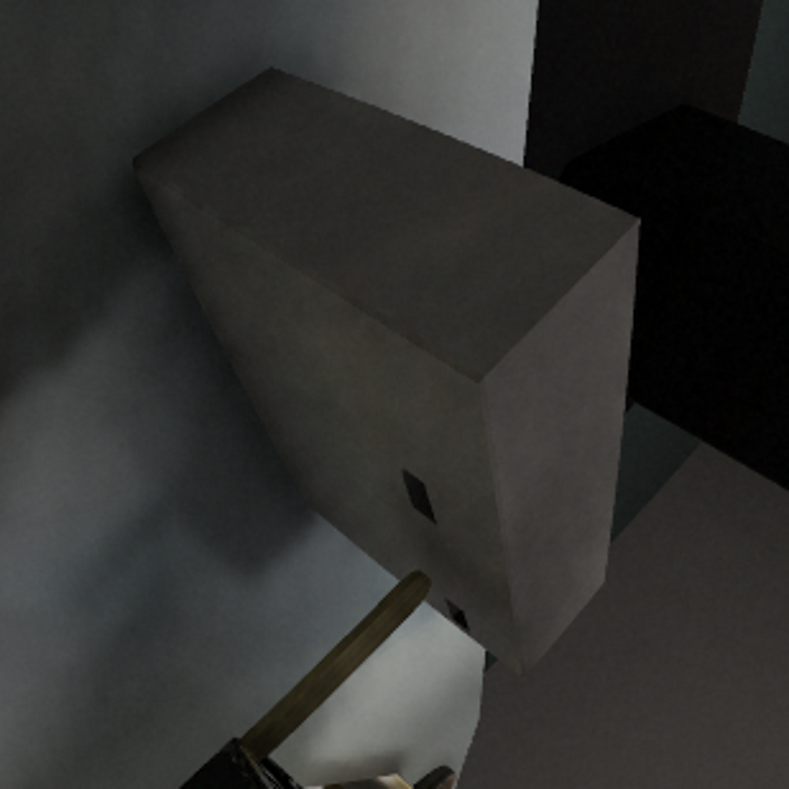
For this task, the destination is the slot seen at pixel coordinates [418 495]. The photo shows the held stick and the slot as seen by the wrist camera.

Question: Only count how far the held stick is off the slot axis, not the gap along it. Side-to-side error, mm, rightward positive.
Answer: 9.8 mm
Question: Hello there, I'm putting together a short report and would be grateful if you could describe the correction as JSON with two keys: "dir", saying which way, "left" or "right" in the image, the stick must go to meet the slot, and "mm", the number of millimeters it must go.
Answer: {"dir": "left", "mm": 9.8}
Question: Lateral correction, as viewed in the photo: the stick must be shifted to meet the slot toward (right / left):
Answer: Left
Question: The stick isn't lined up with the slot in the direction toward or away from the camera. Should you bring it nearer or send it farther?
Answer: Nearer
